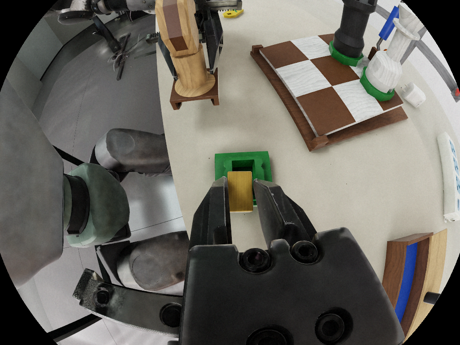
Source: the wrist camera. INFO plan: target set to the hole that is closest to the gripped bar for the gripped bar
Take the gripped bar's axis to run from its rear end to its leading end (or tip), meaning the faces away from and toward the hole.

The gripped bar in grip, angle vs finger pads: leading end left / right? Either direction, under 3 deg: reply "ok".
ok
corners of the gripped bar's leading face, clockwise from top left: (227, 176), (249, 176), (250, 212), (227, 212)

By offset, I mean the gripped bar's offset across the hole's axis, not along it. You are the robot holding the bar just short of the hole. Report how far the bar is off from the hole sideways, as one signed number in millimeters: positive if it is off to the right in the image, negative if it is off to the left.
-4.2 mm

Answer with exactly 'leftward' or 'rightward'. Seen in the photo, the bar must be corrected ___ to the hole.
rightward
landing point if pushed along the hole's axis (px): (238, 194)

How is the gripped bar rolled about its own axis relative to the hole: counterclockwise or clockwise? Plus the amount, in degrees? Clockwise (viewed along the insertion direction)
clockwise, 2 deg
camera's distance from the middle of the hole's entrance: 12.4 cm
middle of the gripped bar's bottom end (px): (239, 194)

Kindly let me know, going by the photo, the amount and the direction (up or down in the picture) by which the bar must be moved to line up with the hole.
Up, 12.9 mm

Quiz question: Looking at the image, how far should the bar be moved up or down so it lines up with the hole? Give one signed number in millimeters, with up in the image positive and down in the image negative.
+12.9 mm
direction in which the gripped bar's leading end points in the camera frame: [0.00, 0.27, 0.96]
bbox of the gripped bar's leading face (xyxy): [227, 176, 250, 212]
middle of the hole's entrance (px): (244, 177)
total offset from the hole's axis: 13.5 mm
